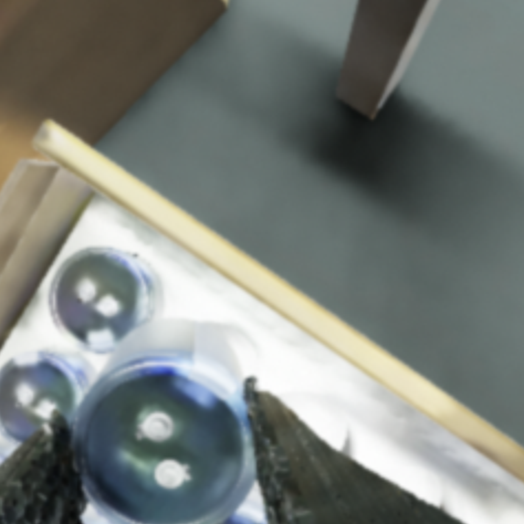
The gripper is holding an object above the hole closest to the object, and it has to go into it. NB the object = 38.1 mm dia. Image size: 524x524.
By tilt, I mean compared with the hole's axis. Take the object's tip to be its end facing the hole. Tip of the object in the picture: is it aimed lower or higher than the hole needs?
higher
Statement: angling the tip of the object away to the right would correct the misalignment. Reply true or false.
true
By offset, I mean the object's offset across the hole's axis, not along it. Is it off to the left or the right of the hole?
left
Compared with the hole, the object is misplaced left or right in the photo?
Left
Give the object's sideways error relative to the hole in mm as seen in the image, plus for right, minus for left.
-1.4 mm
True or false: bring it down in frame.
True
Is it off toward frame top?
Yes
